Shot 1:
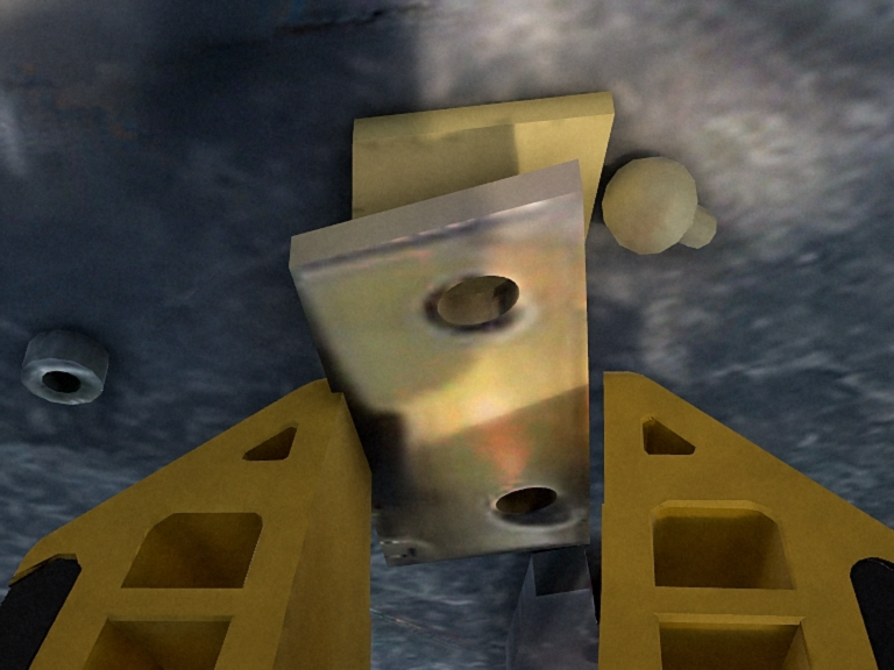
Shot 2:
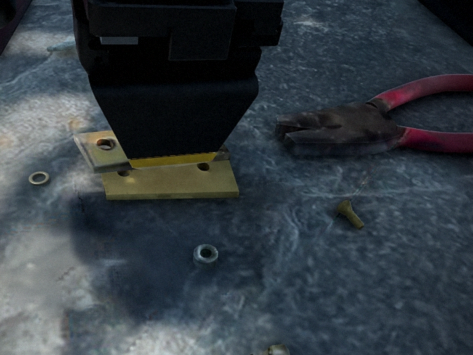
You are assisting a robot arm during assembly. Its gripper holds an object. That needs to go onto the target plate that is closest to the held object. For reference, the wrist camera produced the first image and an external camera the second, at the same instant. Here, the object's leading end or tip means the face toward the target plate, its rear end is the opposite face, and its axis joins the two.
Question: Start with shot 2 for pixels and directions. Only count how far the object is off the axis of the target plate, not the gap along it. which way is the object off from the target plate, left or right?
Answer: left
